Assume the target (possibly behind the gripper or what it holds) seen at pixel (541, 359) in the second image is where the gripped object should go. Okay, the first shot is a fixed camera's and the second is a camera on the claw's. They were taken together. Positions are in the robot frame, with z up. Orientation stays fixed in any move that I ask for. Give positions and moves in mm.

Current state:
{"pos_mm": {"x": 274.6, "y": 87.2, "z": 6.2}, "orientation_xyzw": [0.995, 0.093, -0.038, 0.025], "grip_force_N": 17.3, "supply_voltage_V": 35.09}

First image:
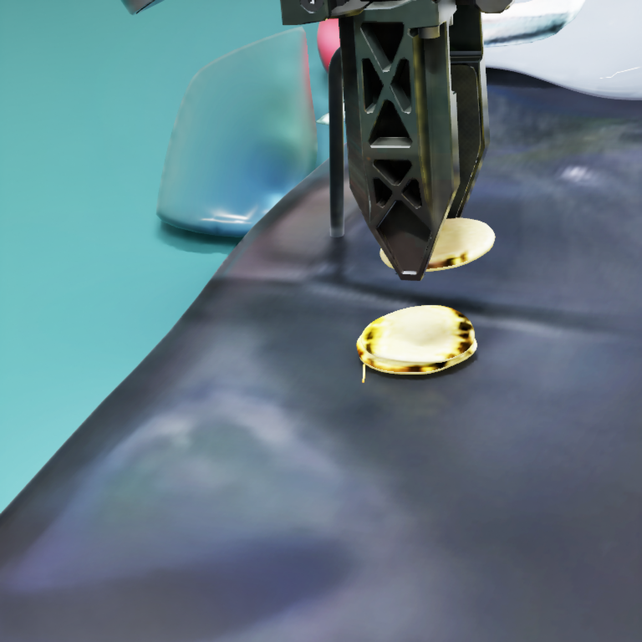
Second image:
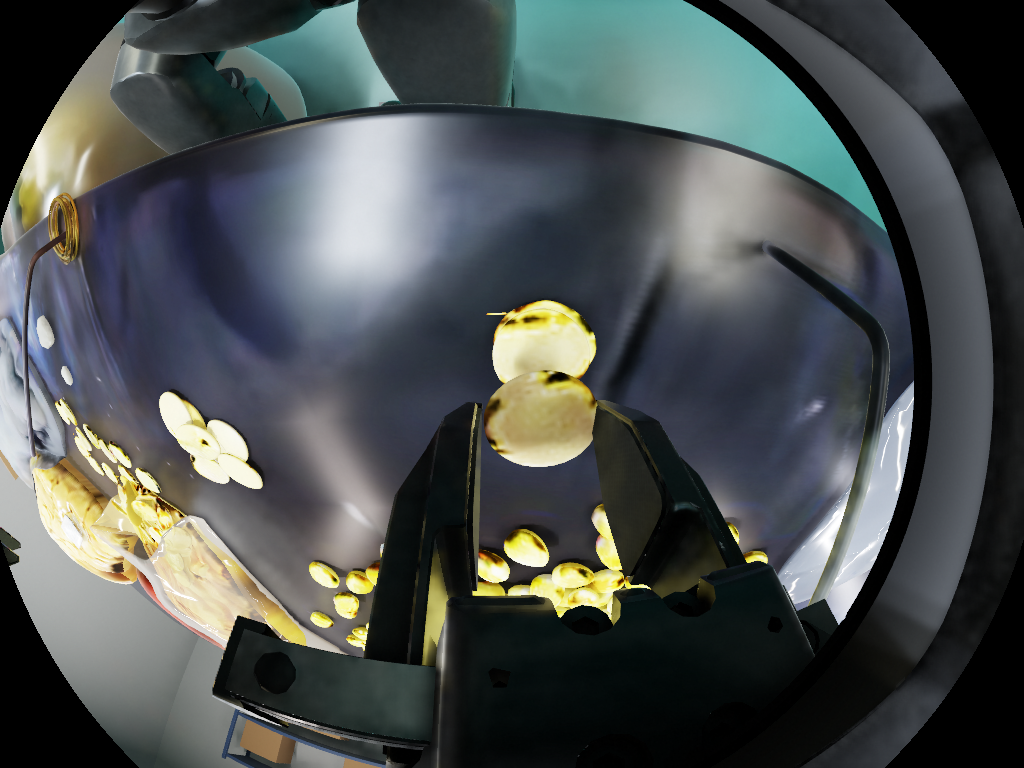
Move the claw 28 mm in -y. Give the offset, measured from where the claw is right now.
{"x": 0.0, "y": -28.0, "z": 0.0}
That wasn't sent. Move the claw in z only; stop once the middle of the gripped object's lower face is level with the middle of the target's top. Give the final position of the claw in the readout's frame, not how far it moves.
{"x": 274.6, "y": 87.2, "z": -19.3}
